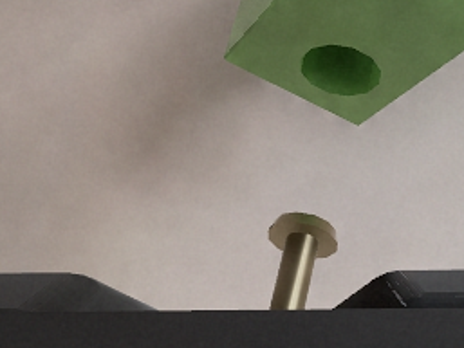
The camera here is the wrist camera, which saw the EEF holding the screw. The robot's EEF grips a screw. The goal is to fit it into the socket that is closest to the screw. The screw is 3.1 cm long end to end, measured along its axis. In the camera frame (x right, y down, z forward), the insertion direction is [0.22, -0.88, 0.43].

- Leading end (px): (306, 223)
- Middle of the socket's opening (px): (340, 71)
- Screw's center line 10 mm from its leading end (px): (292, 284)
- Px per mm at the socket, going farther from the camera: 3.7
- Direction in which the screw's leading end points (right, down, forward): [0.22, -0.84, 0.50]
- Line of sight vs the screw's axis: 60 deg
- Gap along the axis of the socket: 28.7 mm
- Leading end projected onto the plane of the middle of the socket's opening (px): (341, 65)
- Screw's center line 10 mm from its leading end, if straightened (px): (292, 286)
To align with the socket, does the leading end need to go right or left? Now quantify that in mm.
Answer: 0.0 mm
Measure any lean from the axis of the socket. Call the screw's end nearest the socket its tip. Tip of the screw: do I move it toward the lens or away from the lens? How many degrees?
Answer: Toward the lens, 5°
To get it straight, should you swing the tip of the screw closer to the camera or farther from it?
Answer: closer
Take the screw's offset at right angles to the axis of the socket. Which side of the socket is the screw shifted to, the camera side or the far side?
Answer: The camera side, 1.7 mm.
